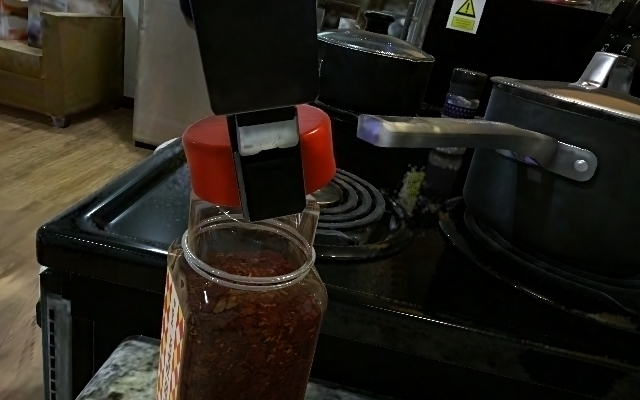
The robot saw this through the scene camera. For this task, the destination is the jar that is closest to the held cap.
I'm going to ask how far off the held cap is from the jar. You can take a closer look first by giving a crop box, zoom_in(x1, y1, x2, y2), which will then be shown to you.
zoom_in(150, 80, 380, 310)
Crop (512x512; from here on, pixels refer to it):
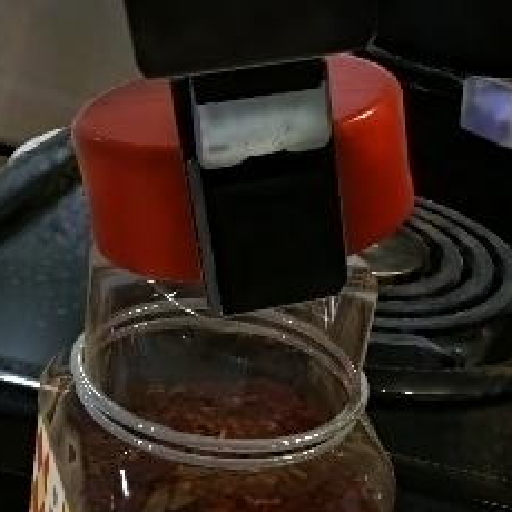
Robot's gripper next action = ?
Swing the held cap's top 16.0 degrees to the right and 2.8 degrees further from the camera, pivoting on its leading end. Shift the held cap 2 mm to the left and 4 mm nearer to the camera. Then slide it straight on.
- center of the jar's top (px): (237, 263)
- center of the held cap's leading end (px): (255, 214)
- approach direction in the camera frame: [-0.19, 0.90, 0.38]
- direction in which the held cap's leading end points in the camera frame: [0.09, 0.89, 0.44]
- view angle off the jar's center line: 66.4 degrees
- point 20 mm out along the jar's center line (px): (254, 155)
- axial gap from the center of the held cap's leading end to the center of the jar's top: 8 mm
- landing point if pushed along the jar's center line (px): (248, 256)
